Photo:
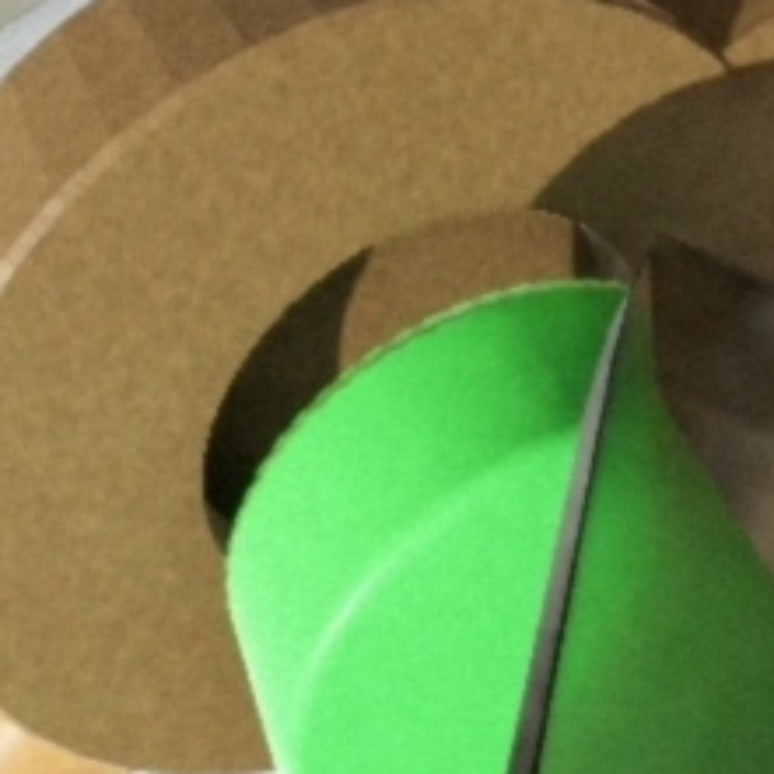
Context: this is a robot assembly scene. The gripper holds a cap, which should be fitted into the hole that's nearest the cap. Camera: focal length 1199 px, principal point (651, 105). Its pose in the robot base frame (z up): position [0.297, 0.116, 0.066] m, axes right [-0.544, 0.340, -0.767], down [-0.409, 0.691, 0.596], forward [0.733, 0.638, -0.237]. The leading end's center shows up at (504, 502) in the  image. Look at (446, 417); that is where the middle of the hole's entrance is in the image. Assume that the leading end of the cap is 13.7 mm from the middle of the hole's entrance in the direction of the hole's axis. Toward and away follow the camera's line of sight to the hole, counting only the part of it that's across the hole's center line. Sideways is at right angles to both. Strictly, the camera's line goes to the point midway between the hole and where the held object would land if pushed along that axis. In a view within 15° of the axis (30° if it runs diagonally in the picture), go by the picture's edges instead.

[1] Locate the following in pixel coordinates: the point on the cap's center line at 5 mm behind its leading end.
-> (535, 562)
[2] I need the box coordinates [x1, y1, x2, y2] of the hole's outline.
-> [203, 208, 645, 609]
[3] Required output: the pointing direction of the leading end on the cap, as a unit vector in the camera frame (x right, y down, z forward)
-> [-0.47, -0.46, 0.76]
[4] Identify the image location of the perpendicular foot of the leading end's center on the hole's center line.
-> (534, 543)
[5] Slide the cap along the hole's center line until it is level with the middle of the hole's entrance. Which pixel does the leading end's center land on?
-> (415, 375)
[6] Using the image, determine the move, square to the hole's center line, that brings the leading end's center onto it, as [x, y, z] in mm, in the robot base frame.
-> [0.0, 5.2, 0.3]
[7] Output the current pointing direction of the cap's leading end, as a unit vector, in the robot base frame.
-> [1.00, 0.01, -0.09]
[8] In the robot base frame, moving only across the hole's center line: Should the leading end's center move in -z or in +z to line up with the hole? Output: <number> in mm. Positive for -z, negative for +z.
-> 0
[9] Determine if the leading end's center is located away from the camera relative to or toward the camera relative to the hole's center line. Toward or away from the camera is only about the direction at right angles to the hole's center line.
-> Toward
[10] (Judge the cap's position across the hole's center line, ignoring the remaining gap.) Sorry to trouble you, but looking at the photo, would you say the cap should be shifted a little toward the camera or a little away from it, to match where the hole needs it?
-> away
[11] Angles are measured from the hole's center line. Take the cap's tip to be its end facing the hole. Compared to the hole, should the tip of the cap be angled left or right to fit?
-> Left.
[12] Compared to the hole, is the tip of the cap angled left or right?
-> Right.
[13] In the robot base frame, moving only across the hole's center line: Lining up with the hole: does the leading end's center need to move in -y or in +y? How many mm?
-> 5 mm +y
